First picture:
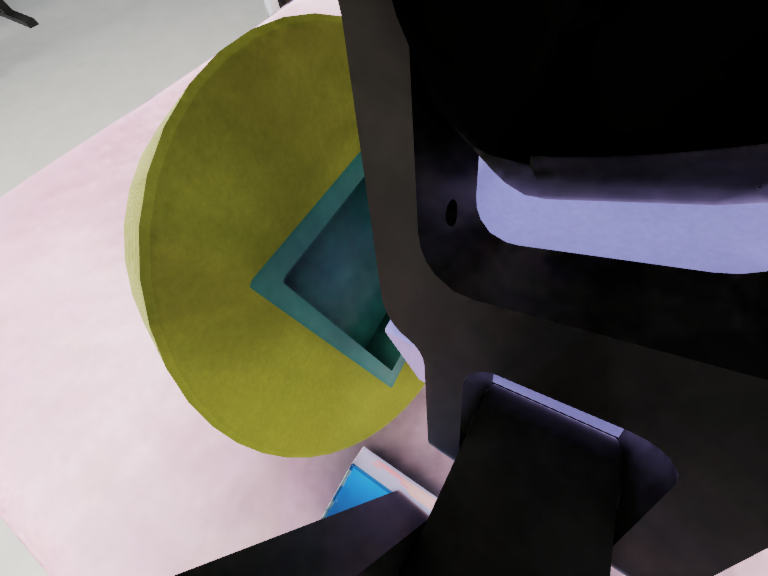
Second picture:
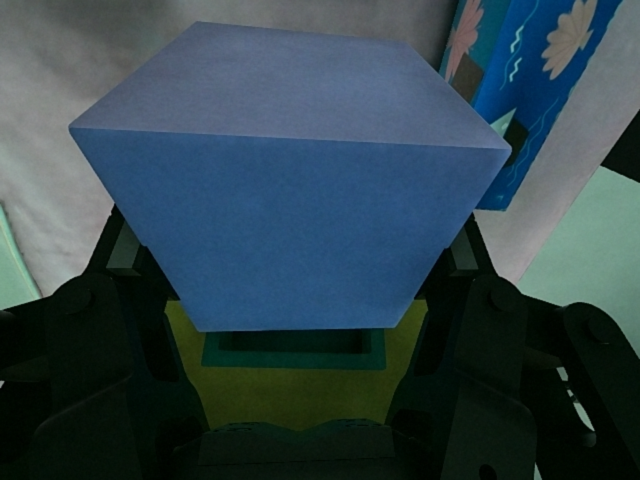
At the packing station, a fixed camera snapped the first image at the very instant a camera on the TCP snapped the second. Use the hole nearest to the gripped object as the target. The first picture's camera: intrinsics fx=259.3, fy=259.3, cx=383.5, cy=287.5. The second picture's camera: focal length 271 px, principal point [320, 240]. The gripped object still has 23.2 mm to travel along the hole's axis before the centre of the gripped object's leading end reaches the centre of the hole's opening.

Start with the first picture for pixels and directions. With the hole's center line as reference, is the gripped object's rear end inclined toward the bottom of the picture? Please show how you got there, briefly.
Leading end at [445, 280]
10 mm back along its center line: [471, 288]
If it were straight, that would be at [470, 284]
The difference has a component of 4.3 px toward the bottom of the picture
At about 2.81 px/mm, that's 4.3 / 2.81 = 1.5 mm
Its rear end leans asin(1.5 / 10) = 9° that way, so its leading end points toward the top of the picture
Answer: Yes
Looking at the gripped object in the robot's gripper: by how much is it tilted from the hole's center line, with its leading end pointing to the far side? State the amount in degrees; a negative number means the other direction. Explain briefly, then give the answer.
If it were straight, the gripped object would be seen about 62° from end-on
It's seen about 78° from end-on
Its rear end leans 78 - 62 = 16° to the far side, so its leading end points to the near side
Answer: -16
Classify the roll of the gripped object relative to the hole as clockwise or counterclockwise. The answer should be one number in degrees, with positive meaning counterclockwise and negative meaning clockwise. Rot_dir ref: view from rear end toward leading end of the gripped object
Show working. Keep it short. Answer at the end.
Across its leading end, its midline runs from [405, 362] to [477, 213]
Matched to the hole, that would run from [404, 361] to [477, 216]
So it's rolled about 3° counterclockwise
Answer: 3
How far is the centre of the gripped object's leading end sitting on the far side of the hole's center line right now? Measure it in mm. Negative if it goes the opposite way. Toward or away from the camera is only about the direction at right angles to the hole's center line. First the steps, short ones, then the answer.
The first picture: leading end at [445, 280], hole at [394, 266]
The second picture: leading end at [299, 251], hole at [299, 275]
Let g be the gap along the axis, d the offset away from the first picture's camera, and s the offset downward in the first picture
s ≈ 2.2 mm
In the first picture it looks 19.8 mm out along the axis: 0.77 g + 0.64 d - 0.01 s = 19.8
In the second picture it looks 10.0 mm out along the axis: 0.27 g + 0.86 d + 0.43 s = 10.0
Solving: g = 23.0 mm, d = 3.3 mm
Answer: 3.3
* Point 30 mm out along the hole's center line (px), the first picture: [459, 276]
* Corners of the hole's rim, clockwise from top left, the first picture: [396, 135], [451, 258], [392, 371], [281, 281]
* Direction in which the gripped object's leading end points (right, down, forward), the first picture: [-0.85, -0.33, 0.41]
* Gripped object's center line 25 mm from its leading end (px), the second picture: [298, 208]
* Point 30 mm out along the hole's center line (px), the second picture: [298, 254]
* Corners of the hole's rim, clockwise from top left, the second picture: [239, 209], [364, 215], [371, 354], [216, 350]
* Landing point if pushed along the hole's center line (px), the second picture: [300, 268]
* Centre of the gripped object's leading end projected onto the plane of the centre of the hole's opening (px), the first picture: [397, 272]
